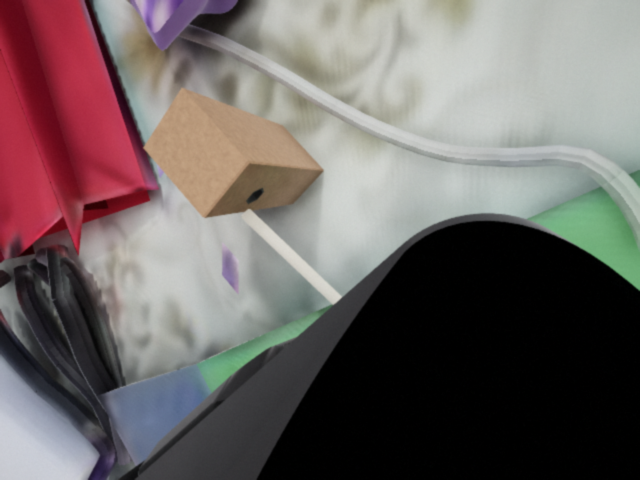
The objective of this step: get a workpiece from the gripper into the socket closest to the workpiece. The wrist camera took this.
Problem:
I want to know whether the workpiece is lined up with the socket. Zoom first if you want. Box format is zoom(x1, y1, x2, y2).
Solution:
zoom(200, 180, 320, 300)
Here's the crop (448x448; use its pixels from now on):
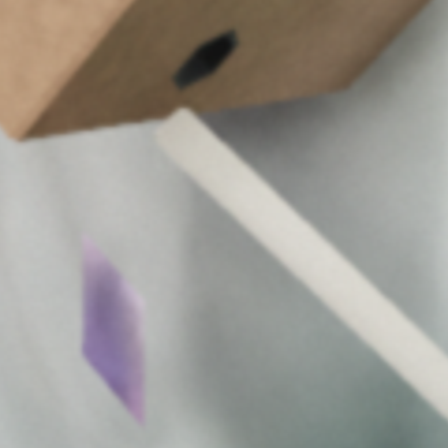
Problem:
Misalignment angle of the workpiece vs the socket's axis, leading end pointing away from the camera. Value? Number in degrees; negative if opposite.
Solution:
-10
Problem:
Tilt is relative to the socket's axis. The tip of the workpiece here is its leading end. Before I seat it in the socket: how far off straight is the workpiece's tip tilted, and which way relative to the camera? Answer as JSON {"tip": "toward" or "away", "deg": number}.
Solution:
{"tip": "toward", "deg": 10}
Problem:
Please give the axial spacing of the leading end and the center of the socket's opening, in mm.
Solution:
1.7 mm
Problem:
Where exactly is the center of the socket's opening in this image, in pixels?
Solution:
[206, 60]
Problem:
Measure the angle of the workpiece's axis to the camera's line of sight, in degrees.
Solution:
82 degrees
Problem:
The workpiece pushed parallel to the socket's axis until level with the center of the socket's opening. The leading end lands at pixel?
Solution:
[154, 107]
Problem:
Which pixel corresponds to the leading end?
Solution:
[167, 122]
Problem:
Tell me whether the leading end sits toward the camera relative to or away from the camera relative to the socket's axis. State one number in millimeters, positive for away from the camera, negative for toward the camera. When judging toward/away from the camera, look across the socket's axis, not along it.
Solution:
0.6
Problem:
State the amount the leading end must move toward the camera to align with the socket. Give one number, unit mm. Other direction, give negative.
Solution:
0.6
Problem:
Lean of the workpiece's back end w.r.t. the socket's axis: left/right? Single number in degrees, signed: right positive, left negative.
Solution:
5
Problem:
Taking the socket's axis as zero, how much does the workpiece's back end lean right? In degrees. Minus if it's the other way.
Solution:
5
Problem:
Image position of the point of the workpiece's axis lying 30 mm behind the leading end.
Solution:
[430, 372]
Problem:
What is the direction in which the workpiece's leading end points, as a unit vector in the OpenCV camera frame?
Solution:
[-0.72, -0.69, -0.08]
